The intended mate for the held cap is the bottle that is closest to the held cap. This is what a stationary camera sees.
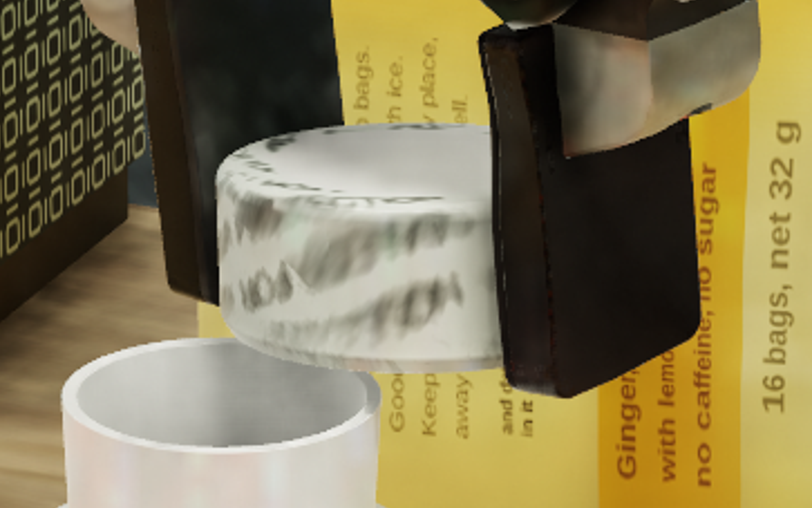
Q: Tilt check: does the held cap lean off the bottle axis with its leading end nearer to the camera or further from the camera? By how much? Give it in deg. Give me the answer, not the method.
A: 5° nearer
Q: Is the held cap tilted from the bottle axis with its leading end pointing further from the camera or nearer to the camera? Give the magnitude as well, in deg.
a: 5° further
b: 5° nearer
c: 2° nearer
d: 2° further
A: b
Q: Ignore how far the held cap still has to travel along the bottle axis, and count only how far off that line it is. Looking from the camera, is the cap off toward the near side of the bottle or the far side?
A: Far side
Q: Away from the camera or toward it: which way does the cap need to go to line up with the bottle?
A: toward
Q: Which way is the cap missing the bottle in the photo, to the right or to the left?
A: It's missing it to the right.
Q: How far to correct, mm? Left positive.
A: 18.9 mm
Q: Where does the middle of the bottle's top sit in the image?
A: (221,392)
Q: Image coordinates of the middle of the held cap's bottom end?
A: (414,326)
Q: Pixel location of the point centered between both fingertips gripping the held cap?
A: (431,342)
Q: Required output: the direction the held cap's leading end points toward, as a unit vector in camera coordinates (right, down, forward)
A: [0.01, 0.98, 0.21]
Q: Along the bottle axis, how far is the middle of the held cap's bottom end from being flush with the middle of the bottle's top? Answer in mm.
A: 2.8 mm
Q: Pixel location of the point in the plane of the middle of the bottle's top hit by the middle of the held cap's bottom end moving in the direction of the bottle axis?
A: (414,352)
